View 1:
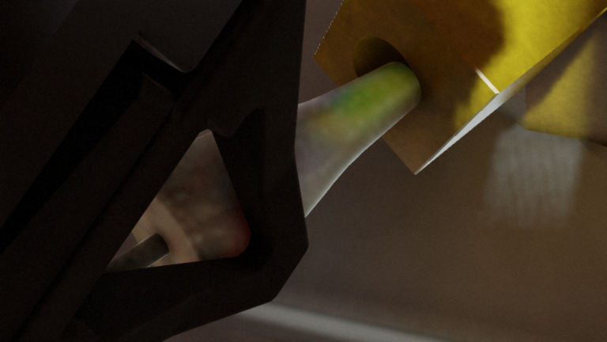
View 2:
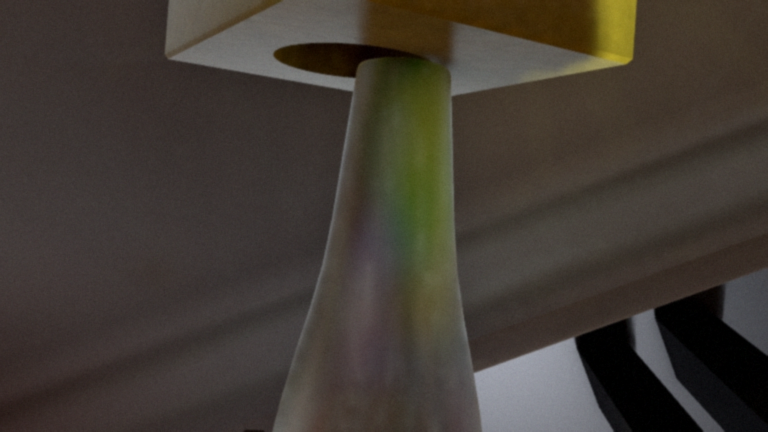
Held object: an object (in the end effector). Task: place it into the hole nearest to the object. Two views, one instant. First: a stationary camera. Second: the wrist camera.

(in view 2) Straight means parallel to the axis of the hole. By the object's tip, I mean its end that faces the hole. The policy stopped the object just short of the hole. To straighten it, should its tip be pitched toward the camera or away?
Its tip should be pitched toward the camera.
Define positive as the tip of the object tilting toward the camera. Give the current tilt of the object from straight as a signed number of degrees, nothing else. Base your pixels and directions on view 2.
-3
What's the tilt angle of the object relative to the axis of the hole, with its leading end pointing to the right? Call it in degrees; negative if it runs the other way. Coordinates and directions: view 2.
0
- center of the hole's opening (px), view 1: (383, 75)
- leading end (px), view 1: (402, 84)
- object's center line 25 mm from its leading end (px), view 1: (326, 134)
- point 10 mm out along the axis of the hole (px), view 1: (355, 95)
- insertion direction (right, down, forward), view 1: [0.72, -0.53, 0.44]
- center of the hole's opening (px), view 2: (354, 62)
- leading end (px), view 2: (404, 68)
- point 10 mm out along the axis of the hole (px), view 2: (349, 140)
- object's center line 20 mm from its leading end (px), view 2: (393, 225)
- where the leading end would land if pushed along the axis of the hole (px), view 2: (404, 65)
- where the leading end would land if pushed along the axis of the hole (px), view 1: (403, 83)
